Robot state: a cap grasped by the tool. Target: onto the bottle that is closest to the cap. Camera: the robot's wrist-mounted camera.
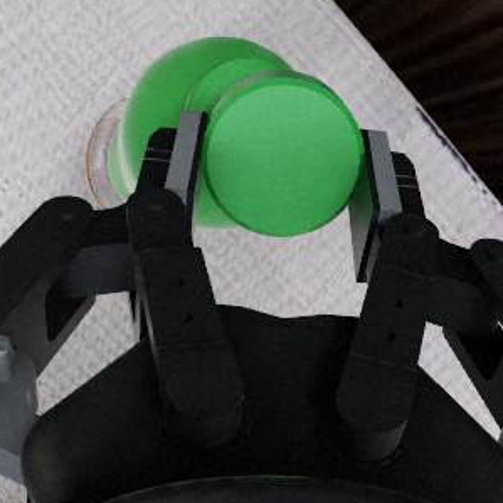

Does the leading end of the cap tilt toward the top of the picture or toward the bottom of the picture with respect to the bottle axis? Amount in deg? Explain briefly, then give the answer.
Leading end at (280, 145)
10 mm back along its center line: (282, 153)
If it were straight, that would be at (290, 143)
The difference has a component of 10.8 px toward the bottom of the picture
At about 3.98 px/mm, that's 10.8 / 3.98 = 2.7 mm
Its rear end leans asin(2.7 / 10) = 16° that way, so its leading end points toward the top of the picture
Answer: 16 degrees up
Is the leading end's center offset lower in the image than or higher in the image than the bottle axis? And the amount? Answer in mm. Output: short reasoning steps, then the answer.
Leading end at (280, 145), bottle at (250, 117)
Gap along the axis ≈ 10.0 mm
Pushed straight on, it lands at (272, 147)
Its miss has a component of 30.1 px toward the bottom of the picture
Scale that way ≈ 3.64 px/mm
Offset = 30.1 / 3.64 = 8.3 mm
Answer: 8.3 mm lower
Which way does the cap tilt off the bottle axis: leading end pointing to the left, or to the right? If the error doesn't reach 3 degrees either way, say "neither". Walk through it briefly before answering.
Leading end at (280, 145)
10 mm back along its center line: (282, 153)
If it were straight, that would be at (290, 143)
The difference has a component of 7.2 px to the left
At about 3.88 px/mm, that's 7.2 / 3.88 = 1.9 mm
Its rear end leans asin(1.9 / 10) = 11° that way, so its leading end points to the right
Answer: right
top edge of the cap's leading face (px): (281, 69)
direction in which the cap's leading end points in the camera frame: [-0.02, -0.28, 0.96]
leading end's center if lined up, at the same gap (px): (257, 113)
